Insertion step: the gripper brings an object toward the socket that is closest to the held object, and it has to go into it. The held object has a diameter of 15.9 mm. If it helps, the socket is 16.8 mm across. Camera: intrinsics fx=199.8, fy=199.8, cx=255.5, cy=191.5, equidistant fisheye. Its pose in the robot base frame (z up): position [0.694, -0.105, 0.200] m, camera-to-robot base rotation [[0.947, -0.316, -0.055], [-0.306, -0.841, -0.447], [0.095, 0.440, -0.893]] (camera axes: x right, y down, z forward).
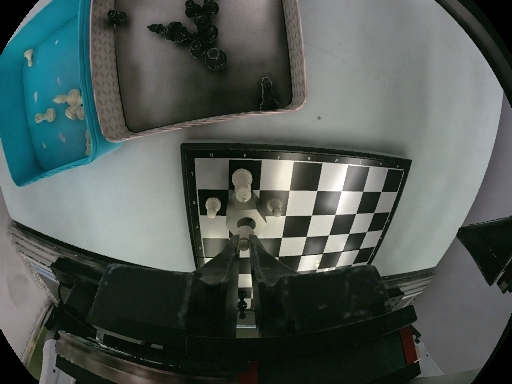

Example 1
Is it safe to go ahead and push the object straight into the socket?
Not yet. Tilt the object's rear end 4.4° to the right and 16.5° further from the camera, pivoting on its leading end. Move the object 0.0018 m to the right and 0.0035 m further from the camera. Then guide it straight in.

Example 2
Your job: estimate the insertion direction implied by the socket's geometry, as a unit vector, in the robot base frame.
[0.00, 0.00, -1.00]

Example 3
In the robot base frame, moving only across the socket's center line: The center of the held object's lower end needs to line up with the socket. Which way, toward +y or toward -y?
-y

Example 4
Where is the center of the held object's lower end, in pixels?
(245, 234)

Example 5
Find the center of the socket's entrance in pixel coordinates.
(246, 225)

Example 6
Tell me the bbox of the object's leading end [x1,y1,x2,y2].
[235, 225, 254, 243]

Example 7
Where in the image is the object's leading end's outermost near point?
(244, 225)

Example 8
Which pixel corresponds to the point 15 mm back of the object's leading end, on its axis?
(244, 242)

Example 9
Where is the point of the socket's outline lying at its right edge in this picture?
(255, 224)

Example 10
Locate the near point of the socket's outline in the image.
(245, 217)

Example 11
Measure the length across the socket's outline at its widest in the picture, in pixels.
19

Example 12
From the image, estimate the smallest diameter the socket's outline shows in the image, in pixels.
15

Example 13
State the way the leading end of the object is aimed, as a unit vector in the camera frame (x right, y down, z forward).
[0.00, -0.17, 0.98]

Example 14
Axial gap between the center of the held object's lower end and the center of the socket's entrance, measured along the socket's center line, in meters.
0.0181 m

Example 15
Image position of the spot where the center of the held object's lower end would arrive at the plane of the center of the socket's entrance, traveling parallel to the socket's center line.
(244, 221)
